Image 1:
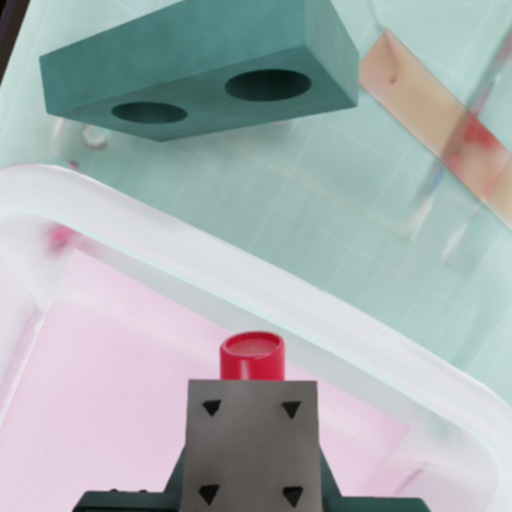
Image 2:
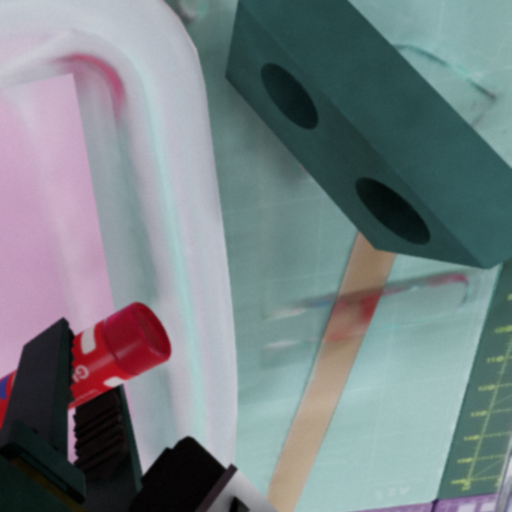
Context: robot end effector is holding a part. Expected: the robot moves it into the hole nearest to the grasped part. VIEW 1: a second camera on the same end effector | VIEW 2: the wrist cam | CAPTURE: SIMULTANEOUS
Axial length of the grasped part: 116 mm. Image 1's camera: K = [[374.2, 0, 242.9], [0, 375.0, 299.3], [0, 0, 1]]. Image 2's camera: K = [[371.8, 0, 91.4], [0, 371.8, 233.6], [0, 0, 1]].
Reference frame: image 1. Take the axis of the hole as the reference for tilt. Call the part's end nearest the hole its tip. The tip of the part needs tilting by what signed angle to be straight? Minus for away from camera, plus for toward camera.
-5°

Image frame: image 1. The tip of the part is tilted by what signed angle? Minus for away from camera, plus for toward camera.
+5°

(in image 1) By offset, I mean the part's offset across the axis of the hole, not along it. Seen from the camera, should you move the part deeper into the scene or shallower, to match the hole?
Shallower

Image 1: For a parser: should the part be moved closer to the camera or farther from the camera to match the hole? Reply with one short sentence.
It should be moved closer to the camera.

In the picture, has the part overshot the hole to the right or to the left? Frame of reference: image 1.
It has overshot to the left.
